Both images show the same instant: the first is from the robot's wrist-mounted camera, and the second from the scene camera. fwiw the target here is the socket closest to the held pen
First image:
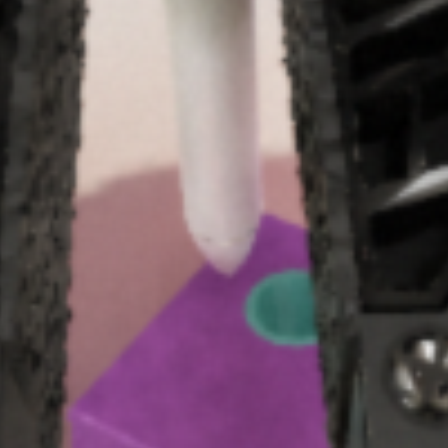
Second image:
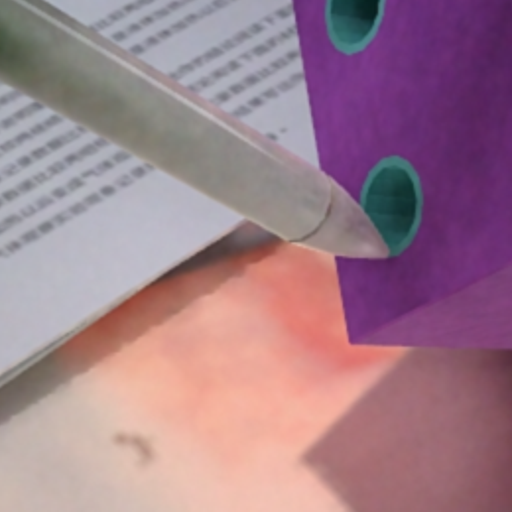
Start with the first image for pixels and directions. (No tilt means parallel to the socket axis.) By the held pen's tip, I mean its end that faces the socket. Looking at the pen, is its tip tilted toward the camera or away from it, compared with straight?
away
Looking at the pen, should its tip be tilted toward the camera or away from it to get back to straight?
toward
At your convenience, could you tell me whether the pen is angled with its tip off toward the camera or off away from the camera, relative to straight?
Away
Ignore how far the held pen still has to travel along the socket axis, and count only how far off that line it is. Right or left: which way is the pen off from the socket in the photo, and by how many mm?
Left, 9 mm
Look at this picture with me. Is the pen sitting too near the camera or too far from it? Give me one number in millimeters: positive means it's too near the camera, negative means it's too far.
-2 mm
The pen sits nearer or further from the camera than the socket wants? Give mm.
Further, 2 mm.
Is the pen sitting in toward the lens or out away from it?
out
